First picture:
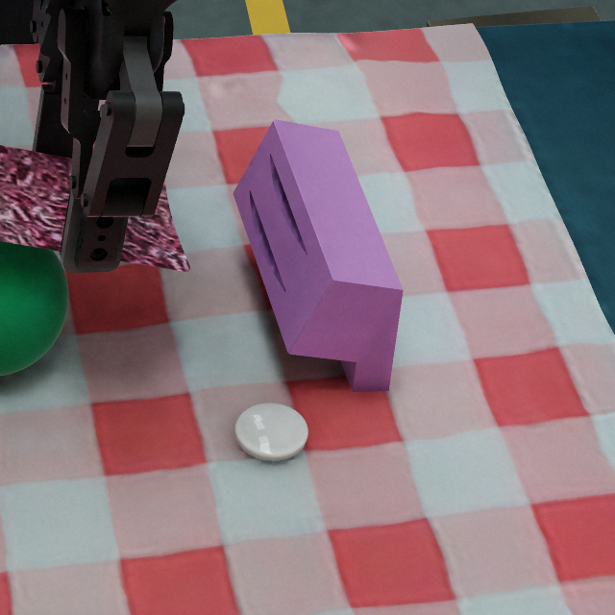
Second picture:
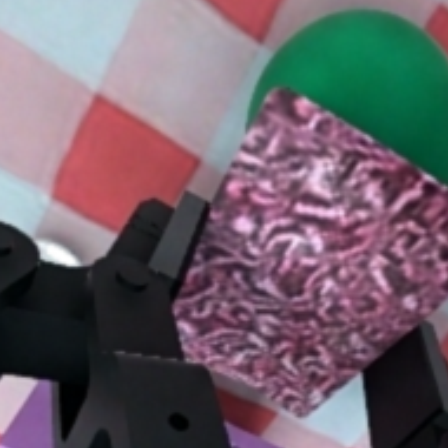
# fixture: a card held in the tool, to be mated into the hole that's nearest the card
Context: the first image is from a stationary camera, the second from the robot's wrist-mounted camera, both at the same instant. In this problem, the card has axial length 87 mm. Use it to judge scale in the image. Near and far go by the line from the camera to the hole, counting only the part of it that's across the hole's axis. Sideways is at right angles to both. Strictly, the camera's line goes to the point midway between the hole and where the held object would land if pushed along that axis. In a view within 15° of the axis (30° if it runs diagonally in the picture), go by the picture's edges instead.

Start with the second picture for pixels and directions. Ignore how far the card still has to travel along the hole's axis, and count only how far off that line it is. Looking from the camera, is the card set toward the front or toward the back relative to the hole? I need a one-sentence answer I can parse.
It is set toward the front.

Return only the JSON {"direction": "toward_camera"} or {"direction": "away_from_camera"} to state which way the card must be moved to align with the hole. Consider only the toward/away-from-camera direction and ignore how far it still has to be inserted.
{"direction": "away_from_camera"}
